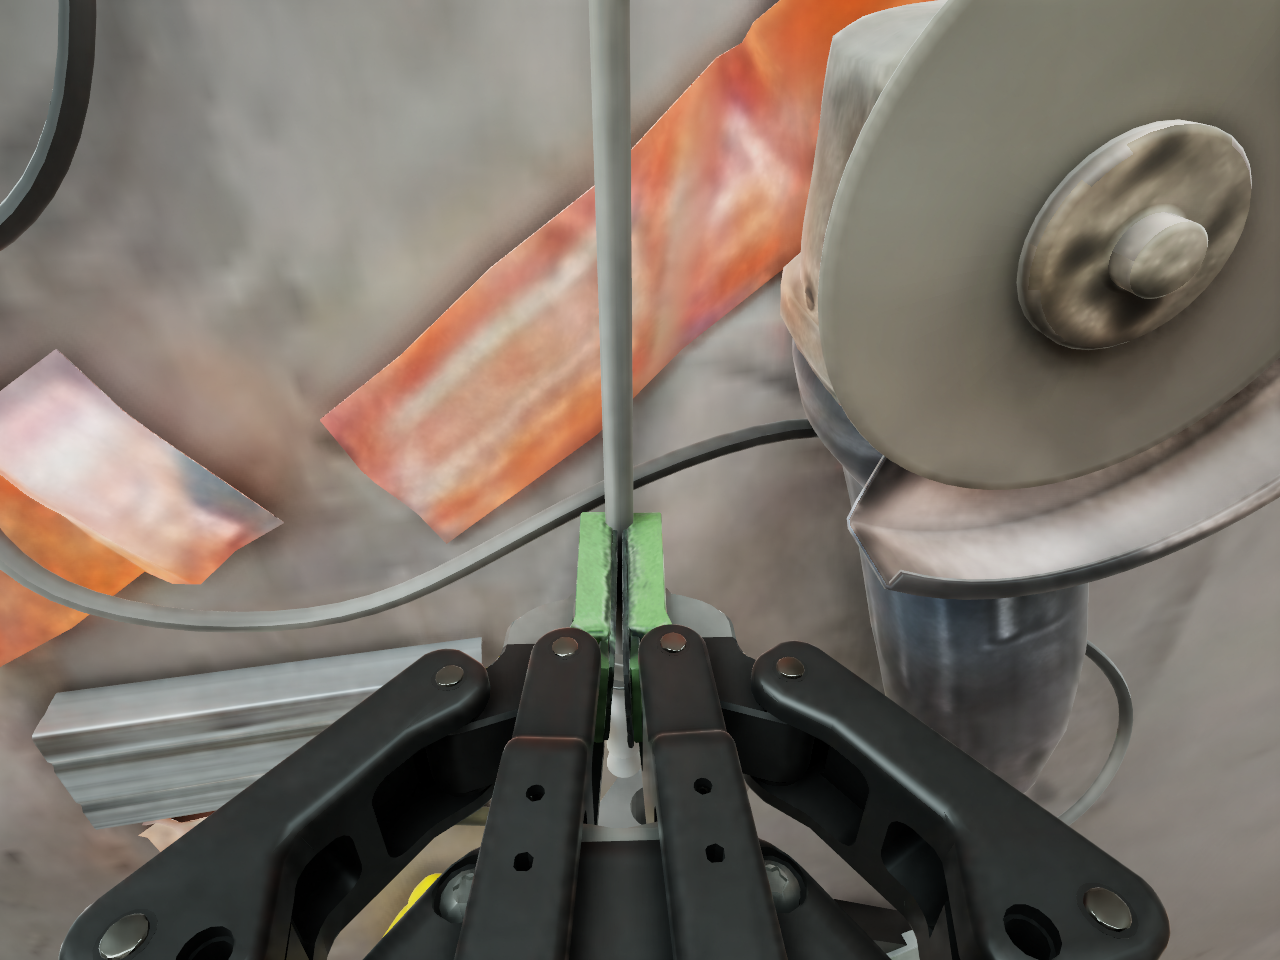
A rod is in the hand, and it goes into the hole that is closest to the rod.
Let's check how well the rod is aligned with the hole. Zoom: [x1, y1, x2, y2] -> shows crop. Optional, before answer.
[520, 660, 700, 840]
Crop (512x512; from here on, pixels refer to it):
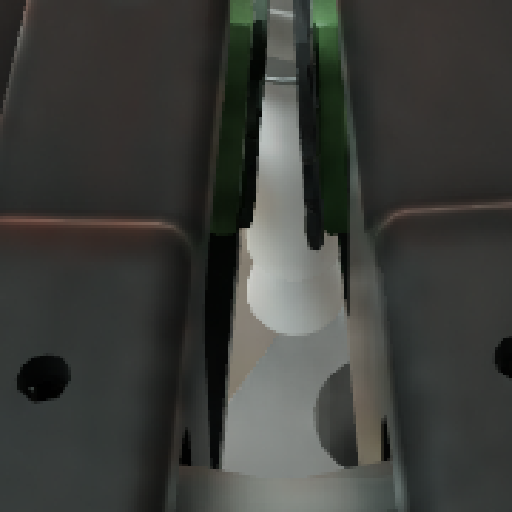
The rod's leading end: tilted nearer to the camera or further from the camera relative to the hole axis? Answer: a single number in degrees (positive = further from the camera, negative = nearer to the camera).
0
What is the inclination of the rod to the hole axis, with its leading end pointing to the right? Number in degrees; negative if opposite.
0
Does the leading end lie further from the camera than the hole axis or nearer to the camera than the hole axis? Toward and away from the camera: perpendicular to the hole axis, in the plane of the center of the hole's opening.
Further
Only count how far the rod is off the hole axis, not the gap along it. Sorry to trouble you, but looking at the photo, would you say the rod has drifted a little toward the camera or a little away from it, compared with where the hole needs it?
away
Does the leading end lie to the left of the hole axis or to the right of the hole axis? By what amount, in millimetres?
Left, 8 mm
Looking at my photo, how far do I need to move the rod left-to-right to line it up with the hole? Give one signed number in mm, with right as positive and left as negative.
+8 mm
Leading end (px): (297, 302)
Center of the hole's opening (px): (379, 415)
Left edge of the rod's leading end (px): (249, 302)
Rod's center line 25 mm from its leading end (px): (293, 133)
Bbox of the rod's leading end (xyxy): [250, 262, 344, 344]
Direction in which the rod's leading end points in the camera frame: [0.00, 0.85, 0.53]
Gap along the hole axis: 16 mm
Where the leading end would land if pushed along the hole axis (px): (298, 400)
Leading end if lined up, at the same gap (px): (381, 317)
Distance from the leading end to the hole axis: 9 mm
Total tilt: 0 degrees
